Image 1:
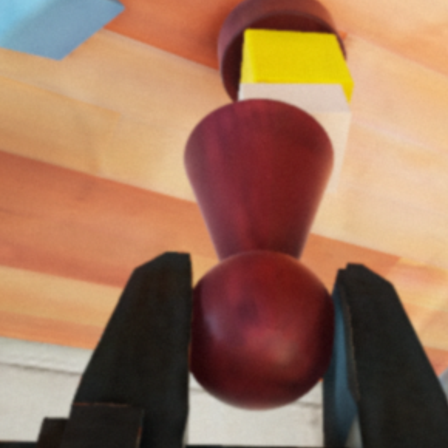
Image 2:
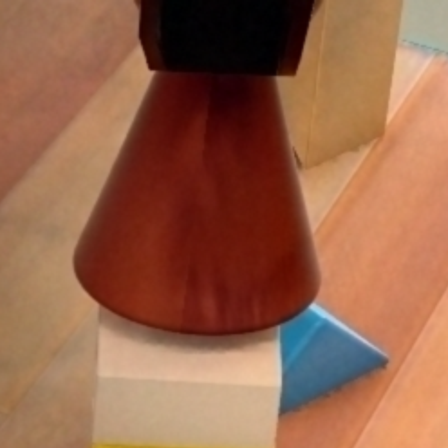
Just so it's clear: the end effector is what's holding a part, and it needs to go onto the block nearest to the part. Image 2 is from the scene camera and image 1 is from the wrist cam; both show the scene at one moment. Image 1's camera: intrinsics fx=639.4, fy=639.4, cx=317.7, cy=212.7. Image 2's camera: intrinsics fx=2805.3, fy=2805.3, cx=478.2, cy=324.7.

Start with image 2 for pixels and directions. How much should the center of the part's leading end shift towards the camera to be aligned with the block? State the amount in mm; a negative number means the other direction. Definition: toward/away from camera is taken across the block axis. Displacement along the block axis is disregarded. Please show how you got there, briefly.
Image 2: leading end at (197, 275), block at (189, 323)
Image 1: leading end at (259, 159), block at (294, 156)
Let g be the gap along the axis, d the offset away from image 2's camera, and s the offset to the right in image 2
s ≈ 0.4 mm
In image 2 it looks 7.7 mm out along the axis: 0.81 g + 0.59 d = 7.7
In image 1 it looks -9.1 mm across the axis (right is positive): -0.94 d + 0.33 s = -9.1
Solving: g = 2.4 mm, d = 9.8 mm
=> 9.8
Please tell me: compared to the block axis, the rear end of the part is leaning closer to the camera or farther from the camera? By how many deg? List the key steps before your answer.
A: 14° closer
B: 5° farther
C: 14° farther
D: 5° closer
If it were straight, the part would be seen about 55° from end-on
It's seen about 60° from end-on
Its rear end leans 60 - 55 = 5° farther from the camera, so its leading end points closer to the camera
=> B
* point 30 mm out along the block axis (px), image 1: (312, 234)
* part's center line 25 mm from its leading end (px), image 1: (260, 225)
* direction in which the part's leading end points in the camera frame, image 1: [-0.07, -0.69, 0.72]
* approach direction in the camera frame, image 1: [-0.17, -0.69, 0.70]
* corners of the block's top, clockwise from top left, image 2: (100, 264), (279, 276), (283, 385), (94, 374)
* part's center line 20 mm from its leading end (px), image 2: (207, 163)
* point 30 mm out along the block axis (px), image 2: (205, 163)
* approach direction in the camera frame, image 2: [-0.14, 0.80, 0.58]
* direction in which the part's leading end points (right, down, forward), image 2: [-0.13, 0.86, 0.50]
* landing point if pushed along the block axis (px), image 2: (195, 287)
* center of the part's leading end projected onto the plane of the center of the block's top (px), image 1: (258, 153)
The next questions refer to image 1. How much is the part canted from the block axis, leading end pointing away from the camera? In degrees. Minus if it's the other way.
1
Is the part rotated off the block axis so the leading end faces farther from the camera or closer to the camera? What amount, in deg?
1° farther
